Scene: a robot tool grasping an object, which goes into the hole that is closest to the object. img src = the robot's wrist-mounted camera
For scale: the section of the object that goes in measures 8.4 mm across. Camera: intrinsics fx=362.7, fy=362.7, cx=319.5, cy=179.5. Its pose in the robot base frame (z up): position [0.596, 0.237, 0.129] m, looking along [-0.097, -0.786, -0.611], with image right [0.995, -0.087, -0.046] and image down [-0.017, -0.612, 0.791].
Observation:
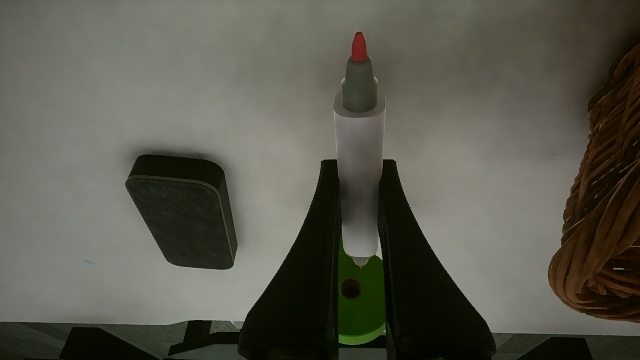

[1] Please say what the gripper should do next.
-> Tilt the object's tail end 6 degrees toward the camera, pivoting on its leading end. Move the object 5.6 mm left and 2.4 mm toward the camera. Then push it straight in.

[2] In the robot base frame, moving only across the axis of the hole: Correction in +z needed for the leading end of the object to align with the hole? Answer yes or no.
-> yes

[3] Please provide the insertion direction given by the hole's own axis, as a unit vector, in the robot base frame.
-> [0.00, -1.00, 0.00]

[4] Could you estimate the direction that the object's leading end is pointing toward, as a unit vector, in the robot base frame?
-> [0.00, -0.99, 0.10]

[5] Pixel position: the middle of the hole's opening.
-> (350, 288)

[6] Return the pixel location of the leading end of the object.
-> (360, 268)

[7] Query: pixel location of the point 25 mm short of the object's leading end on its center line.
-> (360, 240)

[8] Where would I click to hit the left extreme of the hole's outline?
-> (340, 288)

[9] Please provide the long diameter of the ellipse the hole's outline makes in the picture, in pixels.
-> 20

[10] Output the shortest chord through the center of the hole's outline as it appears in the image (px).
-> 19

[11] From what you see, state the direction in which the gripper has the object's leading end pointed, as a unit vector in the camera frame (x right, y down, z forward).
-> [0.08, 0.69, 0.72]

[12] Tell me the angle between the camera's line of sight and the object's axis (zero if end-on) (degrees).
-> 30

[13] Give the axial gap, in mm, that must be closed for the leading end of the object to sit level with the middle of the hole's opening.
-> 21.8 mm

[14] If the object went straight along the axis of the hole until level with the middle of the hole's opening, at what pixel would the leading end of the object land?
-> (360, 284)
